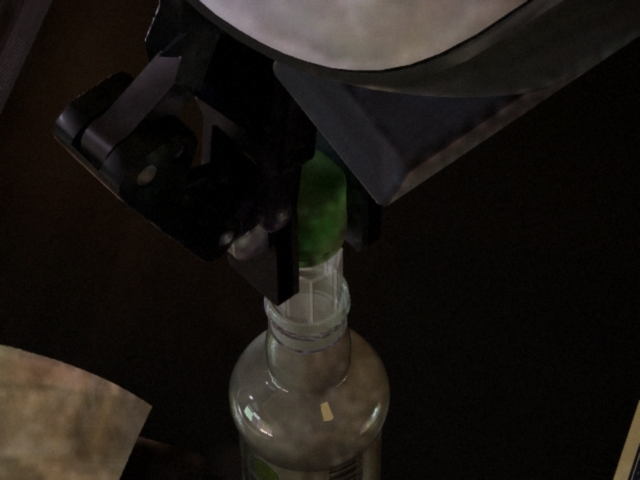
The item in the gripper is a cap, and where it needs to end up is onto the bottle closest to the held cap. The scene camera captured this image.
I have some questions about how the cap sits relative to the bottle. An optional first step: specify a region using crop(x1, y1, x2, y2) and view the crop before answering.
crop(220, 140, 370, 290)
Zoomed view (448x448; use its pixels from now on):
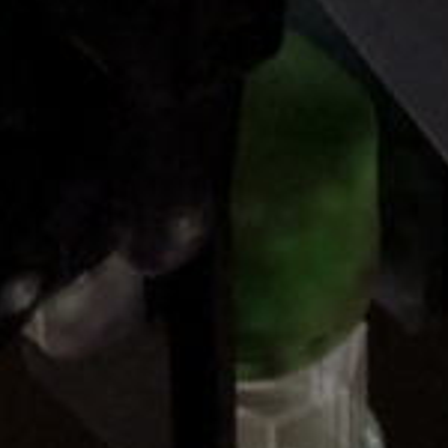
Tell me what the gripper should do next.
It's lined up and straight, so guide it straight on.
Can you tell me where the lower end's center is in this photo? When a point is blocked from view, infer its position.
(239, 276)
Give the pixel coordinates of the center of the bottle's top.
(257, 341)
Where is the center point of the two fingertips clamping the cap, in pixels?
(253, 333)
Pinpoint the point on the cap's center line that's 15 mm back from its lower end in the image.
(238, 174)
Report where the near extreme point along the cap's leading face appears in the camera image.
(242, 384)
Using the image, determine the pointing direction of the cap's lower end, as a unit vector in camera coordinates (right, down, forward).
[0.00, 0.61, 0.79]
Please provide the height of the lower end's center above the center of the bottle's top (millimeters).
8
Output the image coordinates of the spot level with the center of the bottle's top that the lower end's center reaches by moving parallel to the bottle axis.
(241, 331)
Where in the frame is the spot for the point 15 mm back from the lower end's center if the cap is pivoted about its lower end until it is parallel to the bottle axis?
(236, 173)
